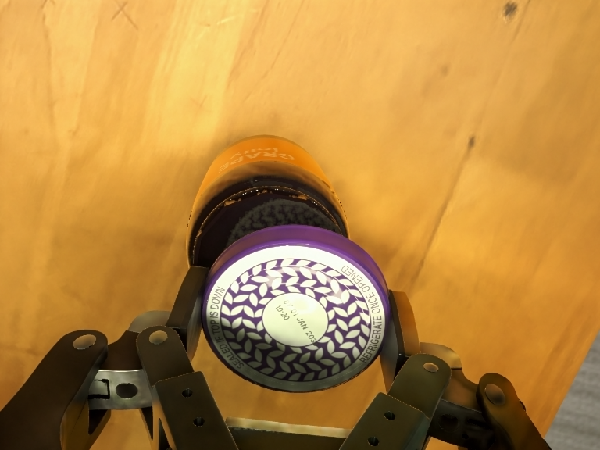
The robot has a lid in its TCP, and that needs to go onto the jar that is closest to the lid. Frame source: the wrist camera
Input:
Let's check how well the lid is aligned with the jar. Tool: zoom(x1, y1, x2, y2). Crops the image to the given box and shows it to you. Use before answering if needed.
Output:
zoom(120, 110, 460, 450)
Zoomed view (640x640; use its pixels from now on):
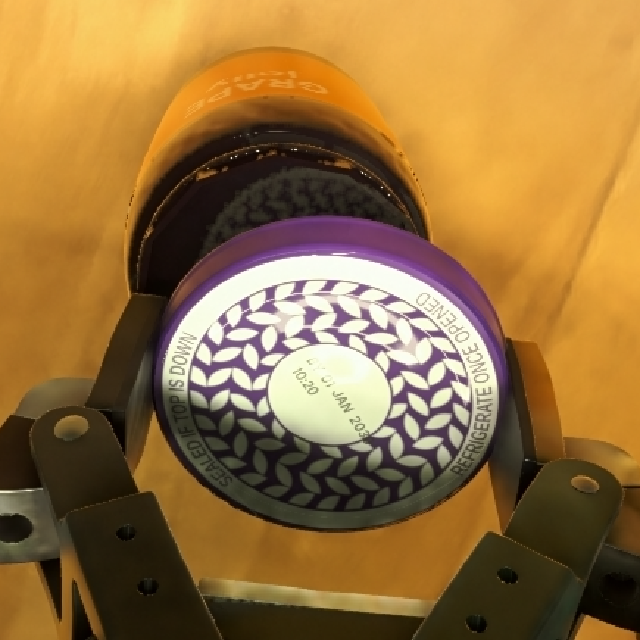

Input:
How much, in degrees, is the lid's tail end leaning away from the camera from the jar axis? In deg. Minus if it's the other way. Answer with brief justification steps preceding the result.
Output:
If it were straight, the lid would be seen about 26° from end-on
It's seen about 36° from end-on
Its tail end leans 36 - 26 = 10° away from the camera, so its leading end points toward the camera
=> 10

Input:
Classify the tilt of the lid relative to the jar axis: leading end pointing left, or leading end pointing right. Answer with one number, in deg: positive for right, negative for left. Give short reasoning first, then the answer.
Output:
Leading end at (331, 368)
10 mm back along its center line: (328, 401)
If it were straight, that would be at (335, 392)
The difference has a component of 7.9 px left
At about 5.49 px/mm, that's 7.9 / 5.49 = 1.4 mm
Its tail end leans asin(1.4 / 10) = 8° that way, so its leading end points right
=> 8

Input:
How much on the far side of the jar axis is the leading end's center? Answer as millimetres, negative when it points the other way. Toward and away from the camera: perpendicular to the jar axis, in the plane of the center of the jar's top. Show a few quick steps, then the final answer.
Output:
Leading end at (331, 368), jar at (283, 299)
Gap along the axis ≈ 15.9 mm
Pushed straight on, it lands at (325, 335)
Its miss has a component of 42.0 px away from the camera
Scale that way ≈ 4.52 px/mm
Offset = 42.0 / 4.52 = 9.3 mm
=> 9.3
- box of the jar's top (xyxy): [136, 157, 428, 429]
